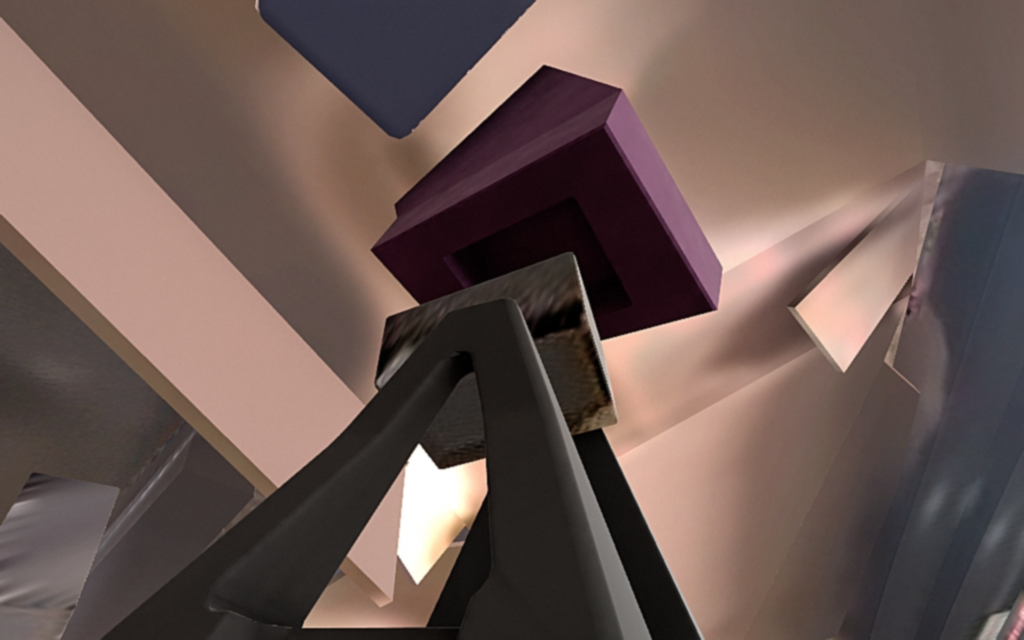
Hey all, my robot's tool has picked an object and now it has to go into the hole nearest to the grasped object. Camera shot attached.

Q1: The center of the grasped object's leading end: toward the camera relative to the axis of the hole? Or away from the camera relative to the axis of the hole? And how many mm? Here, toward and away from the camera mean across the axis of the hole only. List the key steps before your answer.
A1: Leading end at [500, 335], hole at [534, 280]
Gap along the axis ≈ 27.6 mm
Pushed straight in, it lands at [536, 261]
Its miss has a component of 17.0 px toward the camera
Scale that way ≈ 2.82 px/mm
Offset = 17.0 / 2.82 = 6.0 mm
Answer: toward, 6.0 mm

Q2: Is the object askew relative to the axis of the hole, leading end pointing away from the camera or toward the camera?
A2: away

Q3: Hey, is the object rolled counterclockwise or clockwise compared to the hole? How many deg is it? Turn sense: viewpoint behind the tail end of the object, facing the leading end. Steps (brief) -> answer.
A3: Across its leading end, its midline runs from [412, 363] to [595, 304]
Matched to the hole, that would run from [426, 377] to [584, 287]
So it's rolled about 14° clockwise
Answer: clockwise, 14 deg

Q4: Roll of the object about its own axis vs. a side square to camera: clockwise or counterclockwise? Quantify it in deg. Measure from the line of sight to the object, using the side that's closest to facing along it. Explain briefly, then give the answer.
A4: Across its leading end, its midline runs from [412, 363] to [595, 304]
Square to the camera, that would run from [400, 336] to [599, 334]
So it's rolled about 24° counterclockwise
Answer: counterclockwise, 24 deg

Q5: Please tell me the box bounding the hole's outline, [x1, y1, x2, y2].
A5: [435, 195, 643, 343]

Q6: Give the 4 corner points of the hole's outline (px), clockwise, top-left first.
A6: [435, 259], [572, 195], [643, 302], [506, 343]

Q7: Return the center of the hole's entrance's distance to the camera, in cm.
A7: 15.0 cm

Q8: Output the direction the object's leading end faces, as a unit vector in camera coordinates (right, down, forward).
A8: [-0.02, -0.67, 0.74]

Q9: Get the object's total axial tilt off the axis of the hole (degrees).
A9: 20 deg
